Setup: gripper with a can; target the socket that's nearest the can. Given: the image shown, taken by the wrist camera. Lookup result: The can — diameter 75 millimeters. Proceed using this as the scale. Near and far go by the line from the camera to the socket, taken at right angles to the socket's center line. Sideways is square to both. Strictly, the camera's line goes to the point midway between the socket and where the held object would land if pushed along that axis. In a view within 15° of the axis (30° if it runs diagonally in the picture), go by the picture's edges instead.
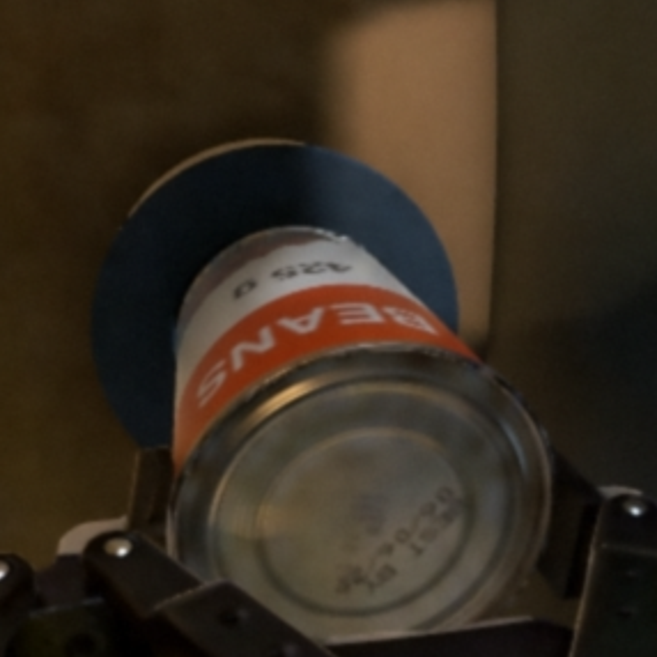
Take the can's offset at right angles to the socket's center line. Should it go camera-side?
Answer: No.
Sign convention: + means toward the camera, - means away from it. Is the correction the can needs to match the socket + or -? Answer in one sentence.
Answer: The correction is -.
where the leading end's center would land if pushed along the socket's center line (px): (284,320)
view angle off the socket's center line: 18°
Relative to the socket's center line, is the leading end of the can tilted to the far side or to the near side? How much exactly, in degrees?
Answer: 1° to the near side
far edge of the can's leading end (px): (334,440)
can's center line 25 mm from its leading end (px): (305,370)
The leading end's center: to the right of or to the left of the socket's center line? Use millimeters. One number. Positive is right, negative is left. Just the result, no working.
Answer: 3
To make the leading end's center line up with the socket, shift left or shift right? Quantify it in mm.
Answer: 3 mm left
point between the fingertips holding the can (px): (336,459)
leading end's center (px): (294,343)
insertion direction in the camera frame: [-0.03, -0.33, 0.95]
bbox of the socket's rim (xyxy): [172, 228, 383, 432]
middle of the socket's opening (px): (279,334)
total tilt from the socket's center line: 2°
